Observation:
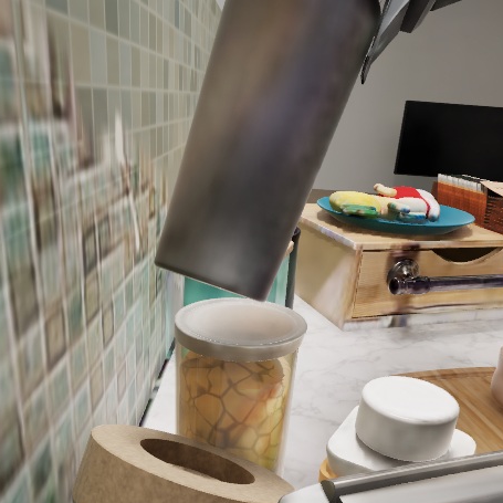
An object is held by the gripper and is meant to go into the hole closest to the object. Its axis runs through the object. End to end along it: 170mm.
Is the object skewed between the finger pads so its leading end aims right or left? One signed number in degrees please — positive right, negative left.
+3

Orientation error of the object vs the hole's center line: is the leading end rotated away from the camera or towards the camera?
Away

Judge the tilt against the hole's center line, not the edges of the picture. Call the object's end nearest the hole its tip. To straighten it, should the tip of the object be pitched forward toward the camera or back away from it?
The tip should be pitched forward toward the camera.

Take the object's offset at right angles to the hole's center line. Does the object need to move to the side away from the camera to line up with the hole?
Yes

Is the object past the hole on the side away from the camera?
No

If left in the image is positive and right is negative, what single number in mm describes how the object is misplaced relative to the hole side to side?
+27.2 mm

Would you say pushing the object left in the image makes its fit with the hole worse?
Yes
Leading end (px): (209, 284)
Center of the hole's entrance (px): (197, 460)
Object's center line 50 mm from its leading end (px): (236, 203)
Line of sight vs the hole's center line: 78°
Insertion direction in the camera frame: [-0.32, 0.95, -0.01]
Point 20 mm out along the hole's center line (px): (208, 429)
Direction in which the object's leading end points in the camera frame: [-0.32, 0.94, 0.08]

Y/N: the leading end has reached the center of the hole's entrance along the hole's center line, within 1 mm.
No
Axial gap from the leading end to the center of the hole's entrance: 103.7 mm
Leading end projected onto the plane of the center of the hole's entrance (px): (153, 450)
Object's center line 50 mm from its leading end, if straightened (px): (236, 205)
